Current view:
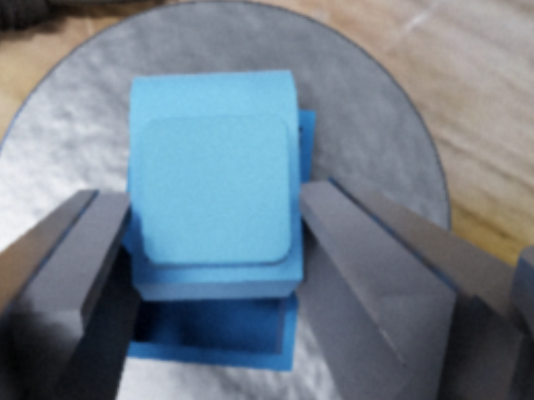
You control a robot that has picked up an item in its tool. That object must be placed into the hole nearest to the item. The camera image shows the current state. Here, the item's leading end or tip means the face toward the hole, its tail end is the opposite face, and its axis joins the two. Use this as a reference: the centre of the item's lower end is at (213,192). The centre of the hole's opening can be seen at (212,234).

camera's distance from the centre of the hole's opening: 13.3 cm
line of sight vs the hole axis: 12 degrees
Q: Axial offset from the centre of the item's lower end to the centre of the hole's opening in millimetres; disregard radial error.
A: Hard to tell when looking along the axis: about 0 to 13 mm. A look from the side would settle it.
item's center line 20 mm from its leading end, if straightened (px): (214,159)
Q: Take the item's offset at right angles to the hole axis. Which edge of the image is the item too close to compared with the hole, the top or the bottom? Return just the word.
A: top
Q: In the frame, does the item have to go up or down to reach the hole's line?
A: It has to go down in the frame.
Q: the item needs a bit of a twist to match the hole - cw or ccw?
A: cw
